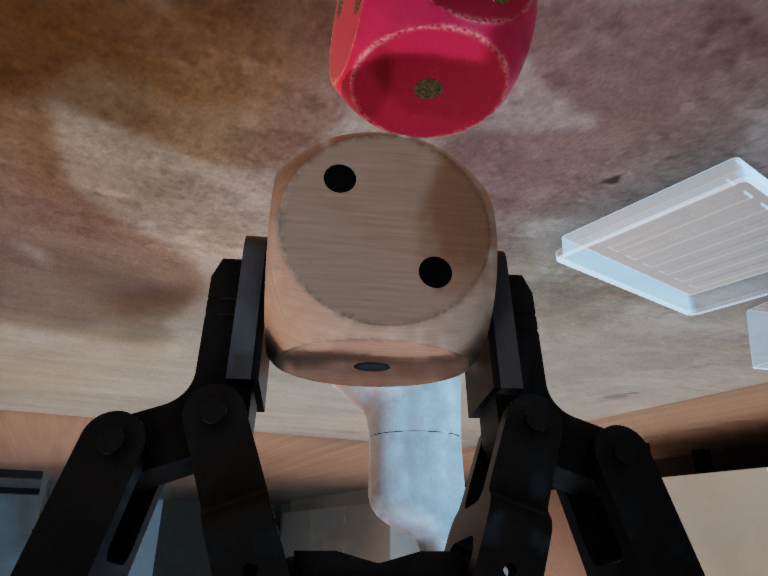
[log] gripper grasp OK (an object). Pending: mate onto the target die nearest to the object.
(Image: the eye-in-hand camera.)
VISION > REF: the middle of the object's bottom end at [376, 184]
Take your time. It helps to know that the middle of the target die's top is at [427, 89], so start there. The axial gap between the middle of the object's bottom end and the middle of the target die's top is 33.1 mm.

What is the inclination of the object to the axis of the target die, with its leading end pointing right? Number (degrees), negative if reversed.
0

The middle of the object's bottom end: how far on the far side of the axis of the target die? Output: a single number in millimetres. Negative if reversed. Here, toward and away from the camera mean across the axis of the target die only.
-1.4

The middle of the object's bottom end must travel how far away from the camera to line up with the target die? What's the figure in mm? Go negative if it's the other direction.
1.4

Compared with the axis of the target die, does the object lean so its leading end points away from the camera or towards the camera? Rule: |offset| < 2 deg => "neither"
neither

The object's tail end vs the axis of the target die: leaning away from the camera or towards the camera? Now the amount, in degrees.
away, 2 deg
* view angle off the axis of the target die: 48 deg
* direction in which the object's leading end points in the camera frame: [0.01, -0.93, 0.37]
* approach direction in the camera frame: [0.01, -0.92, 0.39]
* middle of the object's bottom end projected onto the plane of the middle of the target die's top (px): [377, 86]
